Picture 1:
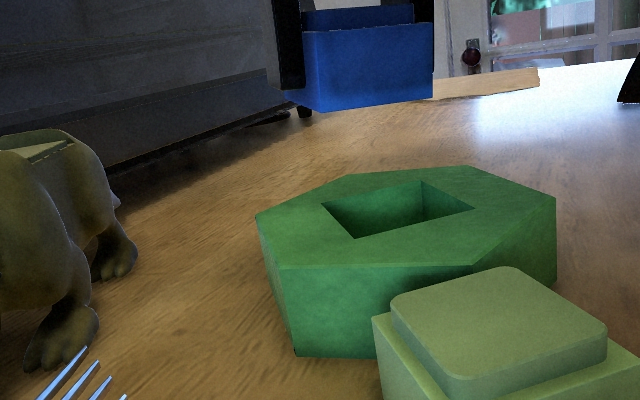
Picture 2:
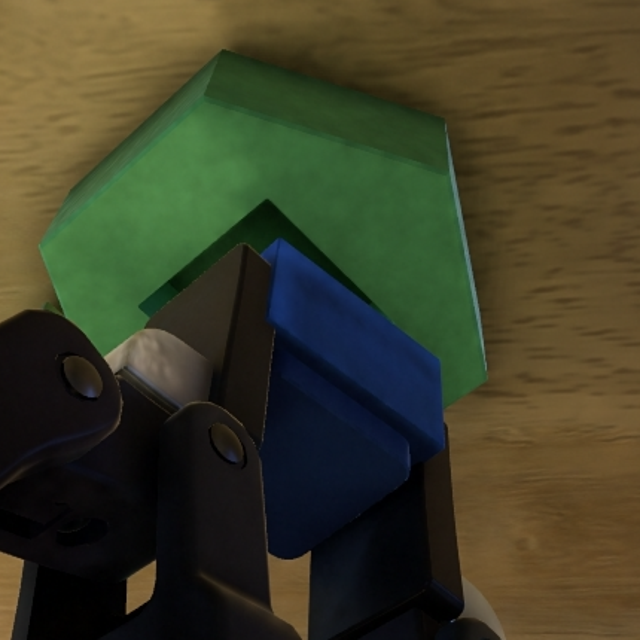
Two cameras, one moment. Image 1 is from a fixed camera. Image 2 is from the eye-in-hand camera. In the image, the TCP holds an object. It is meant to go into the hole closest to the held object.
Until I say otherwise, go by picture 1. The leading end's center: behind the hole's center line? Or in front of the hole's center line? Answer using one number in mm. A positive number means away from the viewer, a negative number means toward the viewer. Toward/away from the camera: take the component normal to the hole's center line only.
10.7
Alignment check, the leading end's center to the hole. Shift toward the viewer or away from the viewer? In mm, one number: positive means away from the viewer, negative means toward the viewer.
-10.7
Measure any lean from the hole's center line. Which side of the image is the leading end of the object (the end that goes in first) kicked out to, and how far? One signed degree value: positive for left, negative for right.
4.9°
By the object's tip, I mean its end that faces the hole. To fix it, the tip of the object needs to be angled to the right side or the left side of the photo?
It needs to be angled to the right side.
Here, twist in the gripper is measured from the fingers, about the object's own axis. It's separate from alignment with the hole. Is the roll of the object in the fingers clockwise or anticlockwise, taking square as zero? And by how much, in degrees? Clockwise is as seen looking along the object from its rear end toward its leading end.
5.4° anticlockwise
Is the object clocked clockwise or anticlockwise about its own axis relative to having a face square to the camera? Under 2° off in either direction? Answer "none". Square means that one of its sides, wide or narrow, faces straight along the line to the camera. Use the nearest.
anticlockwise
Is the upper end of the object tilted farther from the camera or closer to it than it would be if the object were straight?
closer
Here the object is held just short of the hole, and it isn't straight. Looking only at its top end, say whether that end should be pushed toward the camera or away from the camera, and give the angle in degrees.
Away from the camera, 1.5°
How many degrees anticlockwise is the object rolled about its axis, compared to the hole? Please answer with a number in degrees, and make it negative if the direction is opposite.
5.2
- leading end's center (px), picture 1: (354, 98)
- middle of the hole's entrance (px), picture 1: (391, 205)
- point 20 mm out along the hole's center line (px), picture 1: (383, 136)
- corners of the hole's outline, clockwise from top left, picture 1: (320, 203), (420, 179), (476, 208), (354, 239)
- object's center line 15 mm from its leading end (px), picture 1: (351, 43)
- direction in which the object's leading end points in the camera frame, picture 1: [0.07, 0.94, 0.34]
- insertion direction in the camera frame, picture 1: [0.16, 0.94, 0.30]
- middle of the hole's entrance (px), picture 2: (265, 315)
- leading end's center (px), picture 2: (291, 361)
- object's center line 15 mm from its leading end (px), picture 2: (284, 428)
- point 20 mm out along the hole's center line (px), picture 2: (253, 379)
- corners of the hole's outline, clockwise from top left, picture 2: (136, 306), (267, 197), (396, 325), (264, 420)
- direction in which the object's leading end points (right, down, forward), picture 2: [0.08, -0.57, 0.82]
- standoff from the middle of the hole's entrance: 29.8 mm
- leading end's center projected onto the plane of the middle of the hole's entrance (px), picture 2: (304, 265)
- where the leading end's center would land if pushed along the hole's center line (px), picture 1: (367, 196)
